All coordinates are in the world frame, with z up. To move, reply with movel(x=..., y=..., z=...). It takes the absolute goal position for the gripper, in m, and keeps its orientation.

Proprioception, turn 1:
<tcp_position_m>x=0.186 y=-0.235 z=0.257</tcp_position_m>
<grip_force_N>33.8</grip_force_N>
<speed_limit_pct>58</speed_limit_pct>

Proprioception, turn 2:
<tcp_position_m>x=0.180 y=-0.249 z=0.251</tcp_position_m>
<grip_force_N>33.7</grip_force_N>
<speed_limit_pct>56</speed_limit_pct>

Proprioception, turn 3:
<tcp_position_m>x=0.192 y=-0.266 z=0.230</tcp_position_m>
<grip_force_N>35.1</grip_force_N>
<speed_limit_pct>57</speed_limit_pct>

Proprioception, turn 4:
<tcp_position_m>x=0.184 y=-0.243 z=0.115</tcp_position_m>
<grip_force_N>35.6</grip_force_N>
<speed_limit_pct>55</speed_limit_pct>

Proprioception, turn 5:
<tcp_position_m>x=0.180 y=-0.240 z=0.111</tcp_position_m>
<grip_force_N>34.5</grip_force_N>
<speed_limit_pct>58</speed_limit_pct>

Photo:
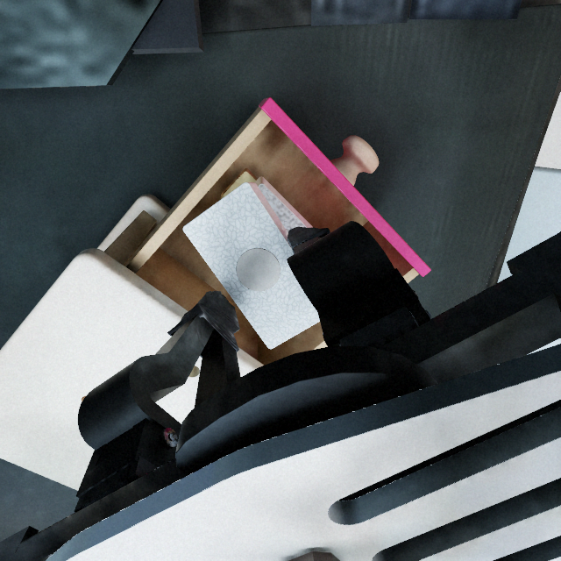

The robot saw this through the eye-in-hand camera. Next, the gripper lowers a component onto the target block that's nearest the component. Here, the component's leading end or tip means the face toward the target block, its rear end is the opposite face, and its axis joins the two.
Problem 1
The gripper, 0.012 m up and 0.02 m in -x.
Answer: movel(x=0.160, y=-0.240, z=0.123)

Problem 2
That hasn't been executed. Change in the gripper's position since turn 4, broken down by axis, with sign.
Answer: x=-0.004 y=0.003 z=-0.004

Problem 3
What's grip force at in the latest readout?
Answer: 34.5 N
